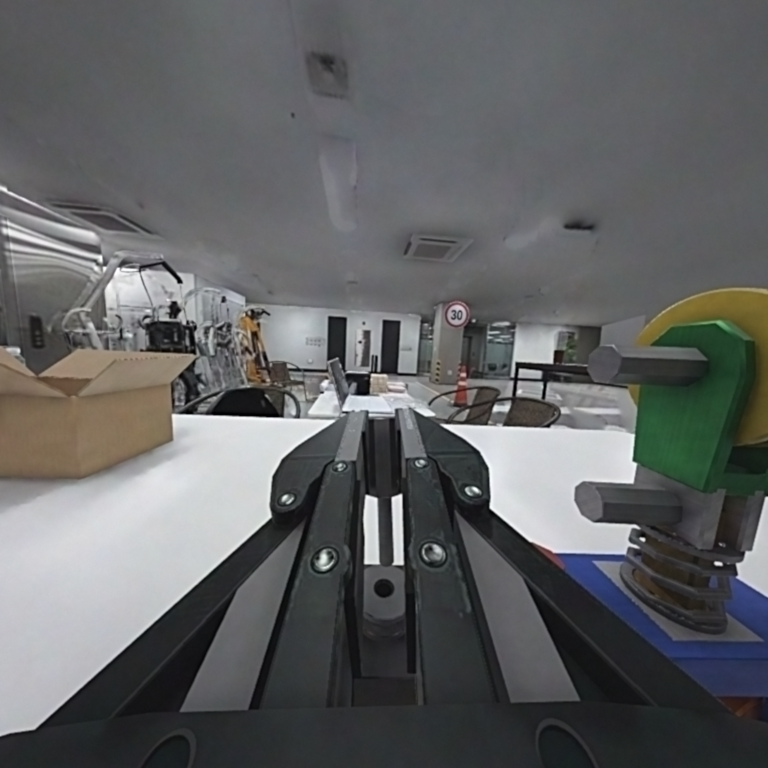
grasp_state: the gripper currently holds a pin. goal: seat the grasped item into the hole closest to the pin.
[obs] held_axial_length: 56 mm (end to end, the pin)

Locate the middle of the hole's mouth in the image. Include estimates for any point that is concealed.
(384, 588)
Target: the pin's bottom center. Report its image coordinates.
(386, 563)
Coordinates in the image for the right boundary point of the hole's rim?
(393, 588)
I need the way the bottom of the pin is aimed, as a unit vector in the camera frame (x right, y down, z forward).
[0.04, 0.99, -0.16]
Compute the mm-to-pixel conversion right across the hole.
2.5
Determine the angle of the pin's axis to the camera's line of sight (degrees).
63
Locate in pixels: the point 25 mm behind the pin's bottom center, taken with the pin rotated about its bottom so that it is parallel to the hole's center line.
(390, 503)
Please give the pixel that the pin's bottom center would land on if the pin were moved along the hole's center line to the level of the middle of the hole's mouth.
(384, 594)
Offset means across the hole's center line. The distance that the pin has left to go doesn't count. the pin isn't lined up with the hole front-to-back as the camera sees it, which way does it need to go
back, away from the camera
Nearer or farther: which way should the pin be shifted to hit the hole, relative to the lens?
Farther
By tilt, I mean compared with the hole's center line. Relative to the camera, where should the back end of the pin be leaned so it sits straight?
Toward the camera
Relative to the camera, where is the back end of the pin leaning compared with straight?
Away from the camera
